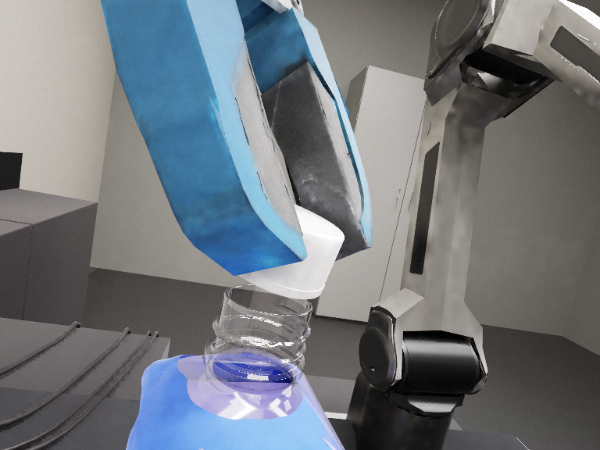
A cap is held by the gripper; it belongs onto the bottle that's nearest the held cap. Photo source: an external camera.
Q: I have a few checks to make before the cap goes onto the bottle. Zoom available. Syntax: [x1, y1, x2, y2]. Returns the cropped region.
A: [170, 170, 360, 360]
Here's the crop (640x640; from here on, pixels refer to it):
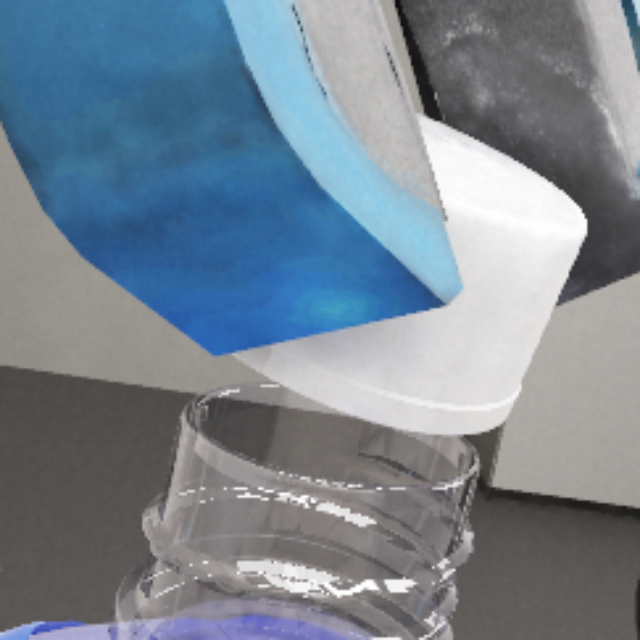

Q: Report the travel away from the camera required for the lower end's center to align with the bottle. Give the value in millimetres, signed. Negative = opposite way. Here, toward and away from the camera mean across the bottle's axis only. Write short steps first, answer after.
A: Lower end at [345, 334], bottle at [334, 428]
Gap along the axis ≈ 10.0 mm
Pushed straight on, it lands at [328, 419]
Its miss has a component of 7.8 px further from the camera
Scale that way ≈ 2.9 px/mm
Offset = 7.8 / 2.9 = 2.7 mm
=> -2.7

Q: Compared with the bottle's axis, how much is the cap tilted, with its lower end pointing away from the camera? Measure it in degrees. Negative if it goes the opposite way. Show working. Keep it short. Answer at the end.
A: If it were straight, the cap would be seen about 75° from end-on
It's seen about 70° from end-on
Its rear end leans 75 - 70 = 5° nearer to the camera, so its lower end points further from the camera
=> 5

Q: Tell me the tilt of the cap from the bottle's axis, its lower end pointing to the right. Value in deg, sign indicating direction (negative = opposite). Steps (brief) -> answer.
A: Lower end at [345, 334]
20 mm back along its center line: [415, 175]
If it were straight, that would be at [378, 161]
The difference has a component of 38.0 px to the right
At about 9.1 px/mm, that's 38.0 / 9.1 = 4.2 mm
Its rear end leans asin(4.2 / 20) = 12° that way, so its lower end points to the left
=> -12

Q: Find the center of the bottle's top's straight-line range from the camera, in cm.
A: 13.9 cm

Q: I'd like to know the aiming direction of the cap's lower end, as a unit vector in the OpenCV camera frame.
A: [-0.40, 0.89, 0.21]

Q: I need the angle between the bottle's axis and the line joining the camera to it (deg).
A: 71°
